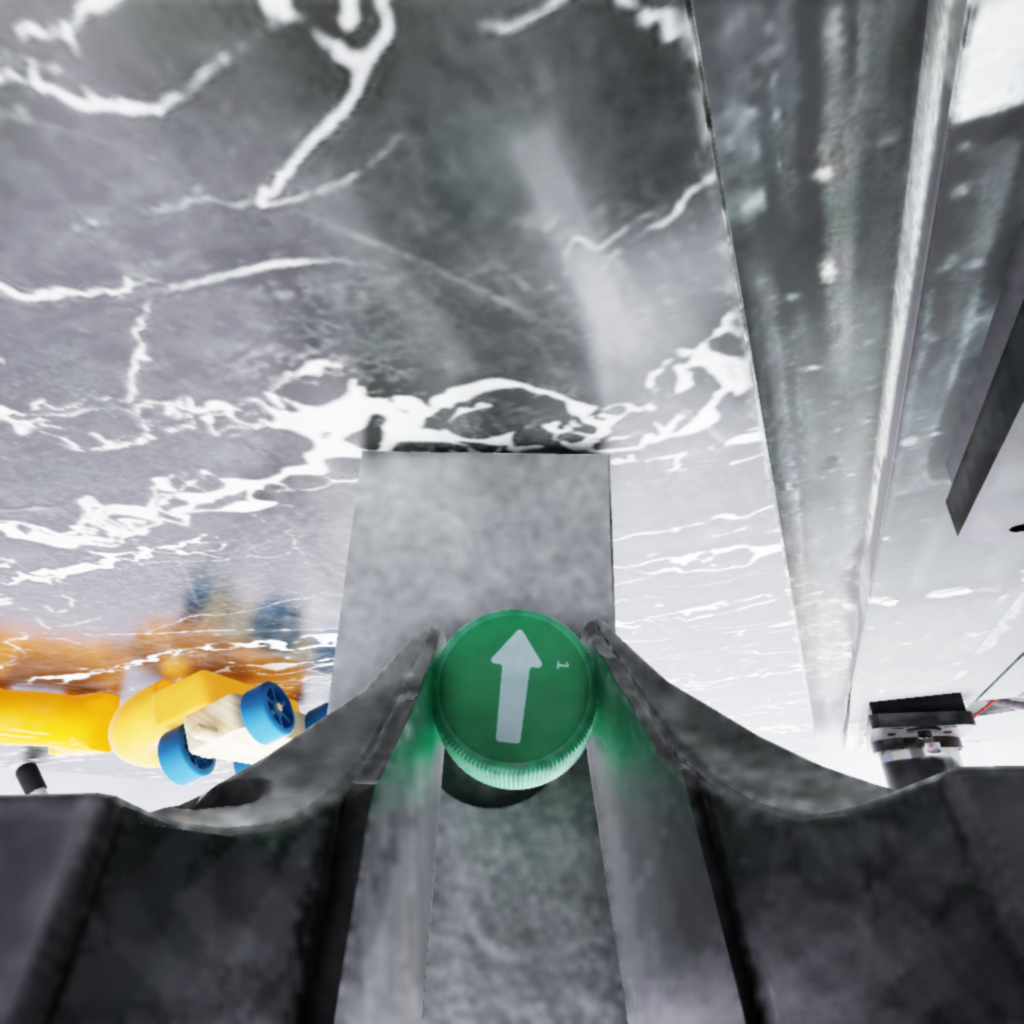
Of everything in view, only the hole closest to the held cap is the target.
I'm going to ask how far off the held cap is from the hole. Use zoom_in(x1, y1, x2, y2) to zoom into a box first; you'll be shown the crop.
zoom_in(350, 470, 760, 880)
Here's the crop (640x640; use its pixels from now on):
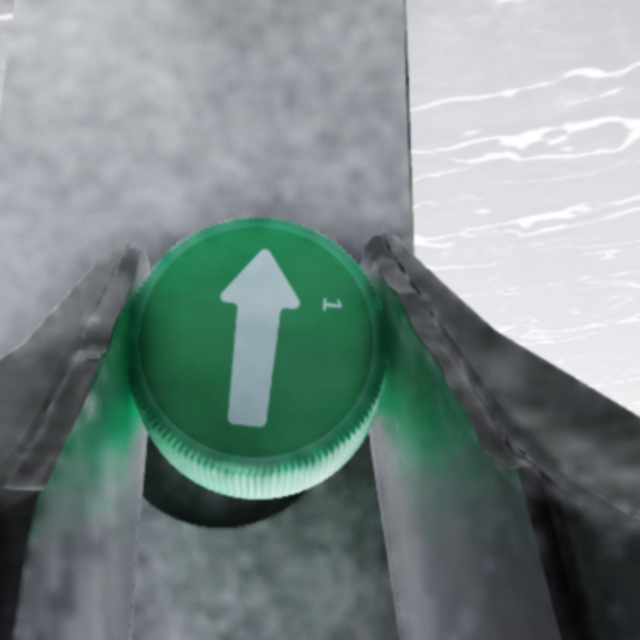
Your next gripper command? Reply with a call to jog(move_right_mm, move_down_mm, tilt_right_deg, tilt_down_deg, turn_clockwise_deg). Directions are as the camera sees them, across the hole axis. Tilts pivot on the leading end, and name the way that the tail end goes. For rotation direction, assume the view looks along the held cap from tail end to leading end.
jog(-5.1, 0.5, 0, 5, 0)
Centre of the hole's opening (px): (222, 399)
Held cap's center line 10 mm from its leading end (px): (256, 343)
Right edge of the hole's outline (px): (342, 398)
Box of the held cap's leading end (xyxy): [133, 251, 382, 499]
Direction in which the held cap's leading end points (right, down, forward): [0.02, 0.51, 0.86]
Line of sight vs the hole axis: 9 degrees
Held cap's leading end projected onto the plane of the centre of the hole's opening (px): (259, 394)
